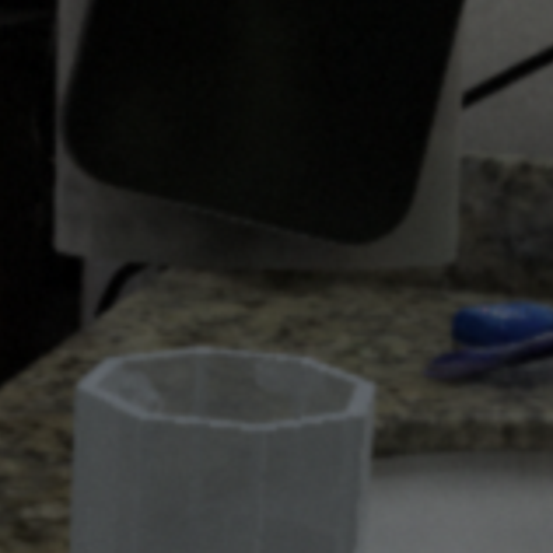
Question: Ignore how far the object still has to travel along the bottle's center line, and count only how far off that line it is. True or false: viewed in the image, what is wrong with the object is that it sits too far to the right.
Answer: True
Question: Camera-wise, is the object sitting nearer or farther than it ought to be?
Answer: nearer
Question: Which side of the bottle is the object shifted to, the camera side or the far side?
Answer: The camera side, 5.2 mm.
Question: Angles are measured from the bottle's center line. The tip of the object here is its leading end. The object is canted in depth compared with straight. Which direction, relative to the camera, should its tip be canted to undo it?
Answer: Away from the camera
